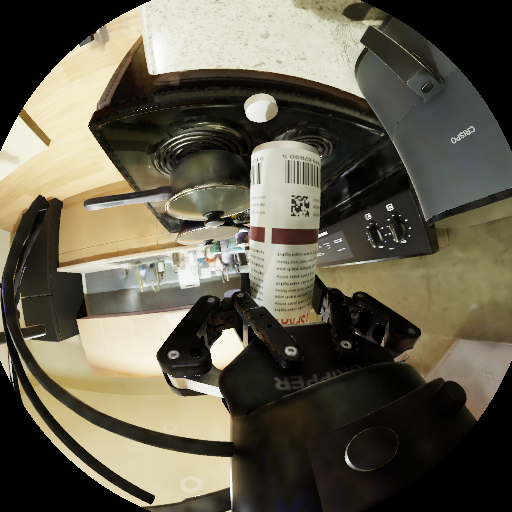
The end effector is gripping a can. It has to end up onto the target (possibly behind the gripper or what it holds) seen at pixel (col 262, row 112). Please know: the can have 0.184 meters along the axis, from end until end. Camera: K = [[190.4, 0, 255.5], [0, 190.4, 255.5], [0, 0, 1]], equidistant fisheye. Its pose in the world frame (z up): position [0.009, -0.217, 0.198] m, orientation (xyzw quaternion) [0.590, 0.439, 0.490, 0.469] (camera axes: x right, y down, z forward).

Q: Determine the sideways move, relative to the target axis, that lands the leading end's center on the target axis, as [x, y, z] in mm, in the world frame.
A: [-14.0, -10.6, 0.0]
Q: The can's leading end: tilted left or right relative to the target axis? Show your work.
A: Leading end at (285, 151)
50 mm back along its center line: (284, 214)
If it were straight, that would be at (301, 210)
The difference has a component of 17.0 px left
At about 1.37 px/mm, that's 17.0 / 1.37 = 12.4 mm
Its rear end leans asin(12.4 / 50) = 14° that way, so its leading end points right
=> right
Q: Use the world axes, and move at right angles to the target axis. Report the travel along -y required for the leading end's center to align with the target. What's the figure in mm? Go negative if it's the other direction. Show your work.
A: Move right ≈ -8.8 mm, along [-0.13, 0.99, 0.00]
Move to the far side ≈ -15.2 mm, along [0.99, 0.13, 0.00]
y: -8.8 × 0.99 + -15.2 × 0.13 = -10.7 mm
=> 10.7
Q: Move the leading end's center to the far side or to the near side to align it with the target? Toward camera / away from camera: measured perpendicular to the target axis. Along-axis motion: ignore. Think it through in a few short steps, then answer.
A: Leading end at (285, 151), target at (262, 112)
Gap along the axis ≈ 34.8 mm
Pushed straight on, it lands at (276, 121)
Its miss has a component of 12.1 px to the far side
Scale that way ≈ 0.8 px/mm
Offset = 12.1 / 0.8 = 15.1 mm
=> near side
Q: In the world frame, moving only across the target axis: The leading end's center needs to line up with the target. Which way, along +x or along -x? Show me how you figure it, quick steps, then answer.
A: Move right ≈ -8.8 mm, along [-0.13, 0.99, 0.00]
Move to the far side ≈ -15.2 mm, along [0.99, 0.13, 0.00]
x: -8.8 × -0.13 + -15.2 × 0.99 = -13.9 mm
=> -x
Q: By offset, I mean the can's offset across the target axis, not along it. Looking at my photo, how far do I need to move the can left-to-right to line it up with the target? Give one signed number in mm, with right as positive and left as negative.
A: -8.8 mm
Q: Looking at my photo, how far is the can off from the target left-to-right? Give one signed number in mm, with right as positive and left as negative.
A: +8.8 mm
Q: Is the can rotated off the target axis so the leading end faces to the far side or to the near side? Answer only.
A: near side
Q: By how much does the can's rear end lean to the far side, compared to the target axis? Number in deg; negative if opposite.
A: 15
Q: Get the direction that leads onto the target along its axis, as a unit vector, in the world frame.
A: [0.00, 0.00, -1.00]
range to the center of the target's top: 16.6 cm
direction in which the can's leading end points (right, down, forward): [0.02, -0.97, -0.23]
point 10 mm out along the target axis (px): (264, 120)
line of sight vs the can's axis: 72 degrees
